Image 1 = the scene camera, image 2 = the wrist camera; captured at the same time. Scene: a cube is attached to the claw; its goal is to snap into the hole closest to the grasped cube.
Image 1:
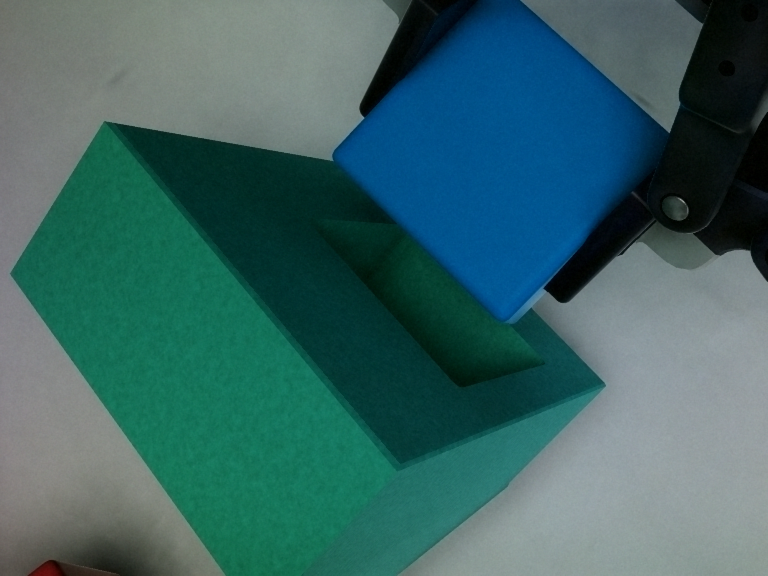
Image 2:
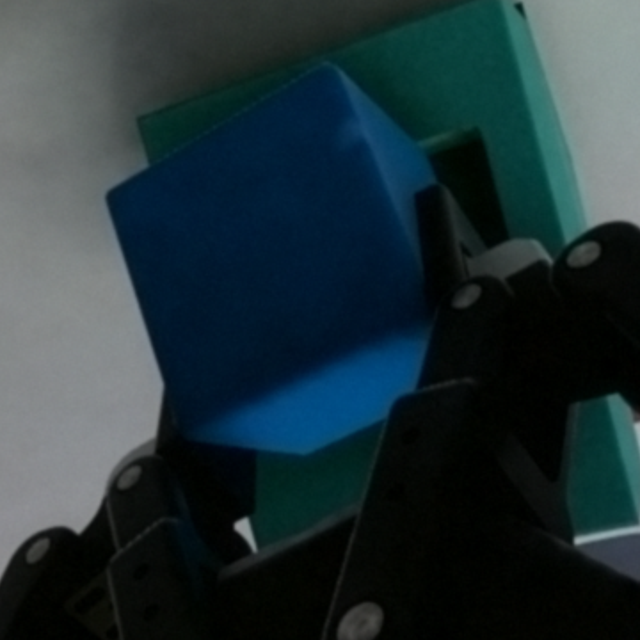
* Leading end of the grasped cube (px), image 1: [428, 249]
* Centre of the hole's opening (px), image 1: [433, 295]
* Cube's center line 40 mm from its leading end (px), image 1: [552, 120]
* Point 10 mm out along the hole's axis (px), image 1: [460, 264]
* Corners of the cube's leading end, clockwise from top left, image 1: [326, 155], [372, 192], [511, 326], [501, 325]
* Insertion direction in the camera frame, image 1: [-0.59, 0.72, 0.36]
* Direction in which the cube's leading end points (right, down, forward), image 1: [-0.69, 0.72, 0.09]
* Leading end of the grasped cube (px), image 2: [364, 302]
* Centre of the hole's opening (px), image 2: [397, 272]
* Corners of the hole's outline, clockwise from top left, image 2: [262, 191], [478, 122], [541, 357], [322, 410]
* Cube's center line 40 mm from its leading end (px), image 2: [278, 261]
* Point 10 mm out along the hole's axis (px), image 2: [385, 274]
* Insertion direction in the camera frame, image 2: [0.29, -0.12, 0.95]
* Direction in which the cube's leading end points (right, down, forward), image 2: [0.39, 0.15, 0.91]
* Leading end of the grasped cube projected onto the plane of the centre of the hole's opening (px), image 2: [375, 299]
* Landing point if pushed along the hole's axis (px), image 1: [406, 276]
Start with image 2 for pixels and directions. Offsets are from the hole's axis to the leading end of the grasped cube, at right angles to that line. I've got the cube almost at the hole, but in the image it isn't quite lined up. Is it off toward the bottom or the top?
bottom
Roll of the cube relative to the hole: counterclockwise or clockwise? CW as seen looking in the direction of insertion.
Counterclockwise
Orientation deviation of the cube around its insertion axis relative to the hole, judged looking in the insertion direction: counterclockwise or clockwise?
counterclockwise
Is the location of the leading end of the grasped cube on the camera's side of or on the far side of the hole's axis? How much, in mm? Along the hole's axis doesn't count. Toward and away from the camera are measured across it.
Far side, 7 mm
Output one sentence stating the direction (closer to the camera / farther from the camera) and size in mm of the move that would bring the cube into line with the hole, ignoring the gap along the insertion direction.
Move it 7 mm closer to the camera.
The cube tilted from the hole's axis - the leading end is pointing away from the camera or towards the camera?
Towards
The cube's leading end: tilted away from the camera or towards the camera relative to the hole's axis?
Towards
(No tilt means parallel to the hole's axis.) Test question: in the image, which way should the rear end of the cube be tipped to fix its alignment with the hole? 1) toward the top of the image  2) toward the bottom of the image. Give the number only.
2
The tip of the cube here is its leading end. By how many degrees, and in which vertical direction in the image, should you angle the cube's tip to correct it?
16° up
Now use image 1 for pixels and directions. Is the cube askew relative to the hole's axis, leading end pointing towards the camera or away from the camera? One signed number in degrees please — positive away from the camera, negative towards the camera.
-16
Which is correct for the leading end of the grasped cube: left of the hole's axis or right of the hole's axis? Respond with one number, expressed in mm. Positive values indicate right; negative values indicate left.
-8
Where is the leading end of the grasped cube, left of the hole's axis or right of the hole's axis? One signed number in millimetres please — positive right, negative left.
-8
